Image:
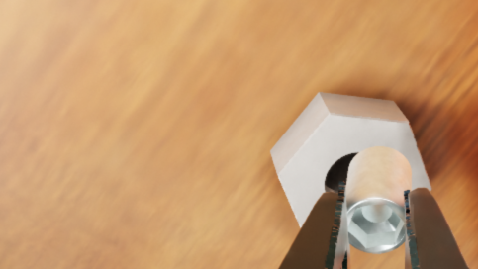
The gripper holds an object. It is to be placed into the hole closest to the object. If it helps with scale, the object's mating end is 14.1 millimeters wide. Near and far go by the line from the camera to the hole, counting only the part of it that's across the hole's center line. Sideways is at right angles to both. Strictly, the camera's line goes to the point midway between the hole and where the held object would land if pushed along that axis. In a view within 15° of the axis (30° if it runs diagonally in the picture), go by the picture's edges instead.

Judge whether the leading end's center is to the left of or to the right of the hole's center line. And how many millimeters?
5.8 mm right
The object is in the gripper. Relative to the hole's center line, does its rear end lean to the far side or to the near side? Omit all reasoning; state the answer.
Far side
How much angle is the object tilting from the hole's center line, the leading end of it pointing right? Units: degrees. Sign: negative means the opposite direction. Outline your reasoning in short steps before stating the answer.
Leading end at (379,172)
20 mm back along its center line: (377,225)
If it were straight, that would be at (402,212)
The difference has a component of 29.0 px left
At about 5.04 px/mm, that's 29.0 / 5.04 = 5.8 mm
Its rear end leans asin(5.8 / 20) = 17° that way, so its leading end points right
Final answer: 17
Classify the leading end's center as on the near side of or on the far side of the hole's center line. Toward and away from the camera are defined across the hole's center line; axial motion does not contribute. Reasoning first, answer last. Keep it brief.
Leading end at (379,172), hole at (357,183)
Gap along the axis ≈ 19.1 mm
Pushed straight in, it lands at (361,140)
Its miss has a component of 35.4 px to the near side
Scale that way ≈ 3.74 px/mm
Offset = 35.4 / 3.74 = 9.5 mm
Final answer: Near side
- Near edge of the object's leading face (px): (366,147)
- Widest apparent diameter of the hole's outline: 66 px
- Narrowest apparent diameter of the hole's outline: 59 px
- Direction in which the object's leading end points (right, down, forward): [0.04, -0.53, 0.84]
